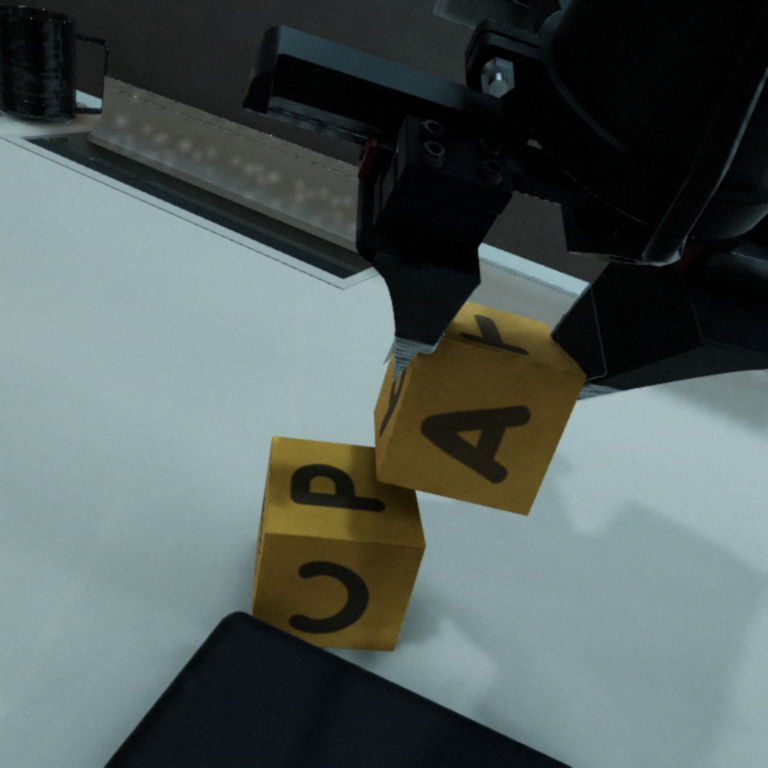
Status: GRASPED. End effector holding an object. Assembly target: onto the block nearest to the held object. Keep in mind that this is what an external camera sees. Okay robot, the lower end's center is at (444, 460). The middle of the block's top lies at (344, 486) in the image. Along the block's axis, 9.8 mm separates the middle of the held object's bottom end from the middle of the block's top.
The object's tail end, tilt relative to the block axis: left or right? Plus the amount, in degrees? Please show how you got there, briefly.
Lower end at (444, 460)
30 mm back along its center line: (472, 381)
If it were straight, that would be at (466, 385)
The difference has a component of 5.8 px right
At about 3.12 px/mm, that's 5.8 / 3.12 = 1.9 mm
Its tail end leans asin(1.9 / 30) = 4° that way, so its lower end points left
=> Right, 4 deg
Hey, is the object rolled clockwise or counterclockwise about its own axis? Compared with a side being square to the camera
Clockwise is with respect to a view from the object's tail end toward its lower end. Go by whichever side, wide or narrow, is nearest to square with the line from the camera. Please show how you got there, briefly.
Across its lower end, its midline runs from (374, 443) to (512, 476)
Square to the camera, that would run from (376, 435) to (514, 486)
So it's rolled about 15° counterclockwise
=> Counterclockwise
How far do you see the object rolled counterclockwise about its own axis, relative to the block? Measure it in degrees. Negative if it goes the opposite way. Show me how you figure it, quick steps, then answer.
Across its lower end, its midline runs from (374, 443) to (512, 476)
Matched to the block, that would run from (375, 446) to (511, 473)
So it's rolled about 5° clockwise
=> -5
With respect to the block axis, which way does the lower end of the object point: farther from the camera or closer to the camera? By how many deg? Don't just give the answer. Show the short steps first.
If it were straight, the object would be seen about 56° from end-on
It's seen about 64° from end-on
Its tail end leans 64 - 56 = 8° farther from the camera, so its lower end points closer to the camera
=> Closer, 8 deg
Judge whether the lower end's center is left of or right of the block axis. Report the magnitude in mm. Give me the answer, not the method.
Right, 30.4 mm
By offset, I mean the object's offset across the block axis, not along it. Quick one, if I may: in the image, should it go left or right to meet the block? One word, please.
left
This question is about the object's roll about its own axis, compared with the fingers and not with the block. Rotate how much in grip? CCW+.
+6°
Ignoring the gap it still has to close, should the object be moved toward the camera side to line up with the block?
Yes
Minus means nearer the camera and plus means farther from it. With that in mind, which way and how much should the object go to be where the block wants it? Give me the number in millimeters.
-15.2 mm
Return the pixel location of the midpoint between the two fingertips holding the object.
(464, 380)
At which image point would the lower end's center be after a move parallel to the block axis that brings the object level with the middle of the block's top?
(437, 482)
